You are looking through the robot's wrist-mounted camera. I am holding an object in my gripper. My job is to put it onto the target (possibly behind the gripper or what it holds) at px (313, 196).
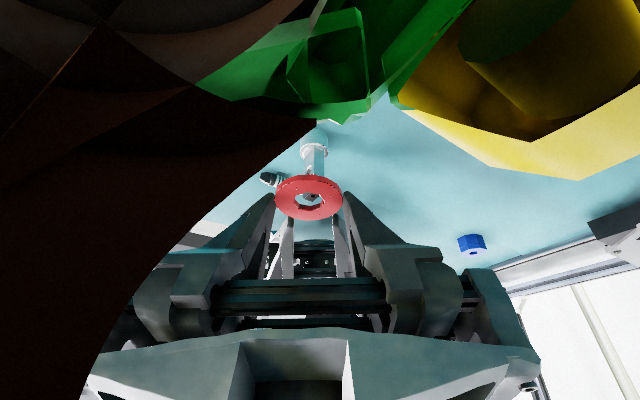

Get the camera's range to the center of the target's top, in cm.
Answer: 19.0 cm
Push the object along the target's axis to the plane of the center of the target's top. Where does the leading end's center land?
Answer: [309, 190]
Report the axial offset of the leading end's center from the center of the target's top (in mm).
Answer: 5 mm
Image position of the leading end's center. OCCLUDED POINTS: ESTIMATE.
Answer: [308, 196]
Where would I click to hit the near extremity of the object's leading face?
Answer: [309, 173]
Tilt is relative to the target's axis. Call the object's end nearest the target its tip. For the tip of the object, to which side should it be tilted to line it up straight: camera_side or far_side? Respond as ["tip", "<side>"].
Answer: ["tip", "camera_side"]
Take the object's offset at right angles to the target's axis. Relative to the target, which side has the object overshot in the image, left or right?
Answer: Left
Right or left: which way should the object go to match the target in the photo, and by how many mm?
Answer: Right, 3 mm
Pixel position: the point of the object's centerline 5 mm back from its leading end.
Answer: [308, 202]
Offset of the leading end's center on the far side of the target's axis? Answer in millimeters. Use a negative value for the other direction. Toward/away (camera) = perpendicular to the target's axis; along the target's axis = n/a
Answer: -7
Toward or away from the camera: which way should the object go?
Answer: Away from the camera
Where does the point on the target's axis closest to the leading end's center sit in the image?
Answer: [313, 202]
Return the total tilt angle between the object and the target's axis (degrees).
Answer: 3°
